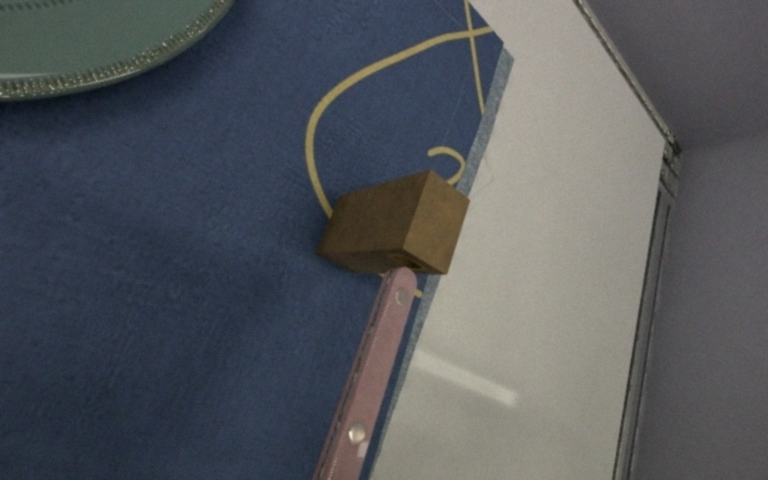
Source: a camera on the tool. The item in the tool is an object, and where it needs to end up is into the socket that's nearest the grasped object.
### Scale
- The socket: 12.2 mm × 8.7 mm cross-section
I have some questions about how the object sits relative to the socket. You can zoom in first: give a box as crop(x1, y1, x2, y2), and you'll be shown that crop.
crop(330, 230, 470, 370)
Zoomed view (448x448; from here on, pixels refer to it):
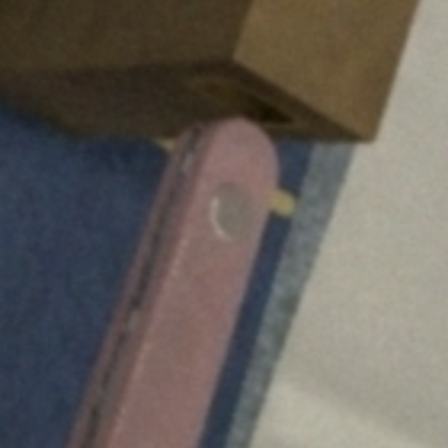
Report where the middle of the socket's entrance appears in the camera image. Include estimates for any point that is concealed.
[244, 103]
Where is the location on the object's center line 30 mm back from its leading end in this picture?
[158, 368]
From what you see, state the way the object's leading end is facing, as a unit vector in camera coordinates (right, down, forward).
[0.31, -0.82, 0.48]
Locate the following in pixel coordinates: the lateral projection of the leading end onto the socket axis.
[232, 137]
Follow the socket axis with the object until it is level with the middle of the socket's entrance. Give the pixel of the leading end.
[249, 93]
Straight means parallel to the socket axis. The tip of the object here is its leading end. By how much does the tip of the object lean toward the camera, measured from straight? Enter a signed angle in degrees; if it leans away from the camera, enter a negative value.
-10.9°
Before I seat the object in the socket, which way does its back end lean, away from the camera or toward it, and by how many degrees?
Toward the camera, by 10.9 degrees.
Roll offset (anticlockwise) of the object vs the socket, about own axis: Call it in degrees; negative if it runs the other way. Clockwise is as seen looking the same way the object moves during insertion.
-2.2
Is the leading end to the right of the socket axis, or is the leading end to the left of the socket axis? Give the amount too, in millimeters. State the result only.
Right, 0.2 mm
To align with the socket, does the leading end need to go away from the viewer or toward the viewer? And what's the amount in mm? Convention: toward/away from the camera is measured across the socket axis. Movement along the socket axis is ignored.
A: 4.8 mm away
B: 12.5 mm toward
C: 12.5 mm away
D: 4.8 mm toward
A
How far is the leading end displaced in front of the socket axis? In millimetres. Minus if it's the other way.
4.8
